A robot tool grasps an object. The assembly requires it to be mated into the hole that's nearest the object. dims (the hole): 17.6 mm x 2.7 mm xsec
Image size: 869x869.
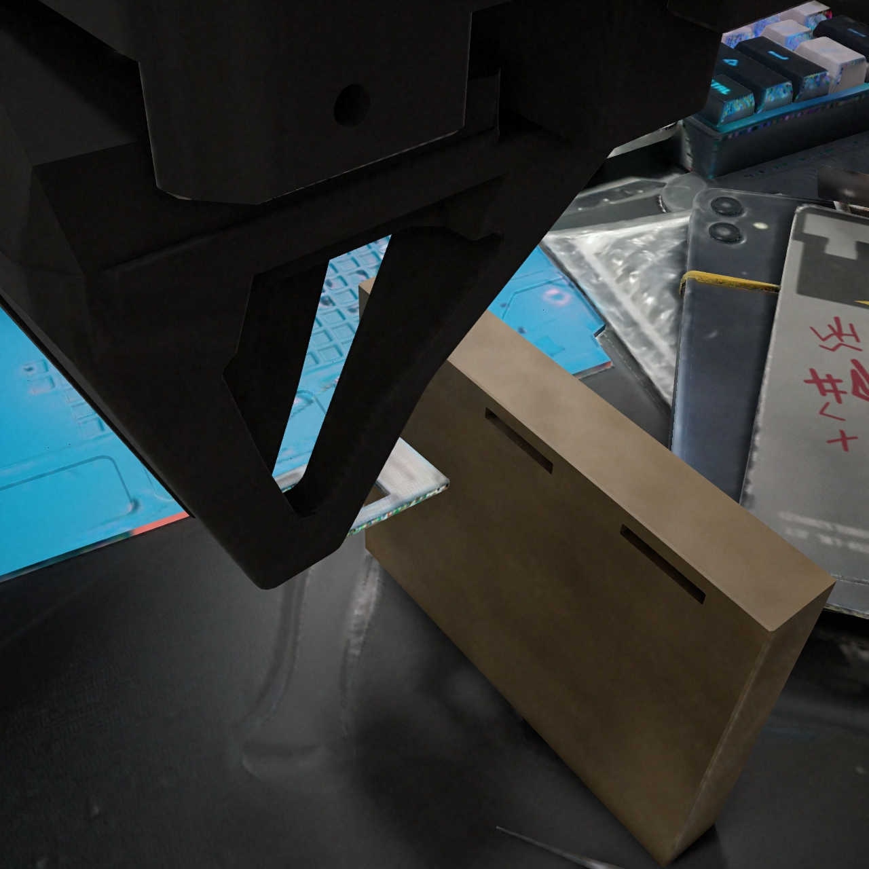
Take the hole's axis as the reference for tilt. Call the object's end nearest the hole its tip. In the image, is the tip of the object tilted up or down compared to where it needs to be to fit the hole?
down
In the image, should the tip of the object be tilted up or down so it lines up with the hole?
up
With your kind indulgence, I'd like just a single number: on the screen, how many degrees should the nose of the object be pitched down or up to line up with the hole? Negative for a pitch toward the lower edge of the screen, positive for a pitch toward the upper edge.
+5°
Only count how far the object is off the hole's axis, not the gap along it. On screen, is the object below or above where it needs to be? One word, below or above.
above
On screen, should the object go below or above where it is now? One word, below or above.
below
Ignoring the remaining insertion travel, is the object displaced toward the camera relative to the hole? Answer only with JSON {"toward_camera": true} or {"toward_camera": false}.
{"toward_camera": false}
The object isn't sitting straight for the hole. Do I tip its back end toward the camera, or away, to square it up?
Away
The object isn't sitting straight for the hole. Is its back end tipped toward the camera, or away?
Toward
